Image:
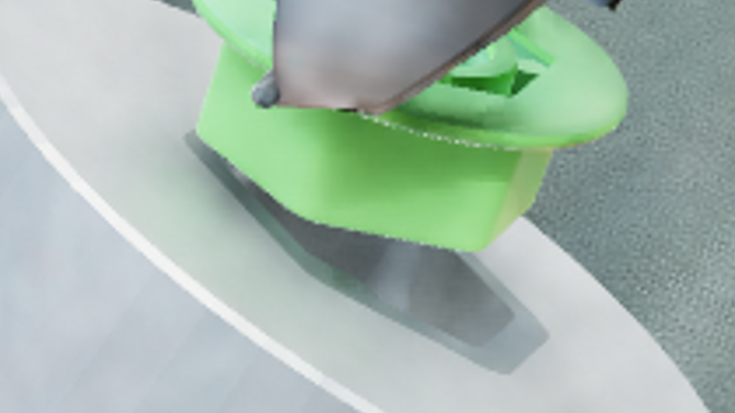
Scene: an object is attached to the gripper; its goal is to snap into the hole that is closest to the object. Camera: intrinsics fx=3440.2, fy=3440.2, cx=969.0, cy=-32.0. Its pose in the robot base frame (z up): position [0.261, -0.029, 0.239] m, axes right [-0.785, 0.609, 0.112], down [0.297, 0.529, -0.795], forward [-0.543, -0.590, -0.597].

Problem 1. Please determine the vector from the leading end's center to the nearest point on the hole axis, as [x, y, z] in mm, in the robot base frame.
[-4.9, -1.1, -4.0]
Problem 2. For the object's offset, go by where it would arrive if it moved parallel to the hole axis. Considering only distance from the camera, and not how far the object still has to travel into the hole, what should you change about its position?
Move it farther from the camera
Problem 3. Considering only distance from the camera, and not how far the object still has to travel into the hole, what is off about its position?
It is too close to the camera
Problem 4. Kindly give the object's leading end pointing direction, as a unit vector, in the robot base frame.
[0.39, 0.10, -0.91]
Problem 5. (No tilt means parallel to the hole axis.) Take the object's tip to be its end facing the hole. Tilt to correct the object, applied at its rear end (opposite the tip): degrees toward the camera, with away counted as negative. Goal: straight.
-8°
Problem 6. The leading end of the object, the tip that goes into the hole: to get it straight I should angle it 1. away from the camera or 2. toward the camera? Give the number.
2
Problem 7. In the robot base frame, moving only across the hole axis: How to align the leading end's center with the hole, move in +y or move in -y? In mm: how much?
-y, 1 mm
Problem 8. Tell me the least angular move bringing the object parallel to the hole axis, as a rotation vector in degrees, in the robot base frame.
[-5, -16, -4]
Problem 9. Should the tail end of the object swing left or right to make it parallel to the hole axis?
right
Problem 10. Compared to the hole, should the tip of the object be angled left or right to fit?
Left.
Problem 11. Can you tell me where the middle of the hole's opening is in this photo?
[371, 238]
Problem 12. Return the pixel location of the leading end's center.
[366, 169]
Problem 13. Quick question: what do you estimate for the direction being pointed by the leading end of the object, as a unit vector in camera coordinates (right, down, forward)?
[-0.35, 0.90, 0.27]
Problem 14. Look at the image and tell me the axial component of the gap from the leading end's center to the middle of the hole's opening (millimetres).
6 mm
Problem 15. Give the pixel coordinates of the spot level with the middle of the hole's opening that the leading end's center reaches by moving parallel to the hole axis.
[323, 229]
